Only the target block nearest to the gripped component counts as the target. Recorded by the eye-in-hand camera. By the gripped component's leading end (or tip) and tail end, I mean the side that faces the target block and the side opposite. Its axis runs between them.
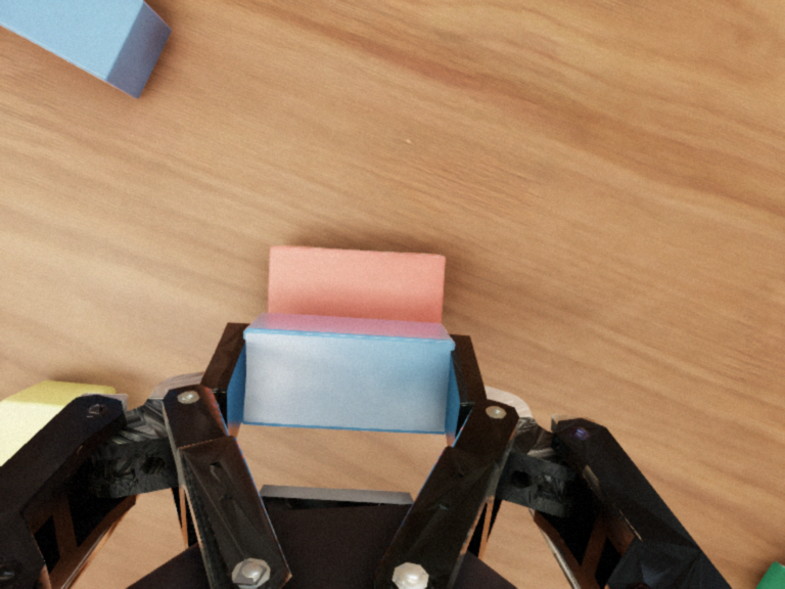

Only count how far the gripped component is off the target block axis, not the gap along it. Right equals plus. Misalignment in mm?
-1.6 mm

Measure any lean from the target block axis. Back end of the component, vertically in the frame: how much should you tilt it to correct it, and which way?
2°, up

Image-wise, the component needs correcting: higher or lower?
Higher

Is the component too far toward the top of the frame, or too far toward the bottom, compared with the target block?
Too far toward the bottom

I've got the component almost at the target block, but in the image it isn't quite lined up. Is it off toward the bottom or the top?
bottom
